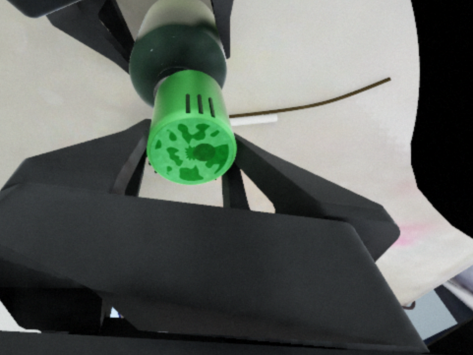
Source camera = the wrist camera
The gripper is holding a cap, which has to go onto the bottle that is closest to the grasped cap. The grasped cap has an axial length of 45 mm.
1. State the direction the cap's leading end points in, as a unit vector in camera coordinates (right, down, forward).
[-0.03, -0.57, 0.82]

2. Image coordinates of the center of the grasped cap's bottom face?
[189, 102]

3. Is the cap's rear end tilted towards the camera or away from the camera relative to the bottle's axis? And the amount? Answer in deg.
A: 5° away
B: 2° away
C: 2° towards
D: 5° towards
D

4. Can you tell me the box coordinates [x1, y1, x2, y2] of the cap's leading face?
[155, 69, 223, 130]

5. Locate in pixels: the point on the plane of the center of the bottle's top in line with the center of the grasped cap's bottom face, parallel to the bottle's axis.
[189, 99]

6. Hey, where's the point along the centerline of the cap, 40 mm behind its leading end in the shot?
[191, 146]

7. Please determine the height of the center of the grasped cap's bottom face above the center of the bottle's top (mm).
2.6 mm

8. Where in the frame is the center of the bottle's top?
[177, 97]

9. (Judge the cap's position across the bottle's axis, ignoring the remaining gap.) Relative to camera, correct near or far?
Near

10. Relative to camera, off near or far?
Far

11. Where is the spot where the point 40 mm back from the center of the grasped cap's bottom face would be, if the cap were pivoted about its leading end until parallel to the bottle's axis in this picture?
[190, 152]

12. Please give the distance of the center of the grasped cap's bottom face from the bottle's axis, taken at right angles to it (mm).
7.0 mm
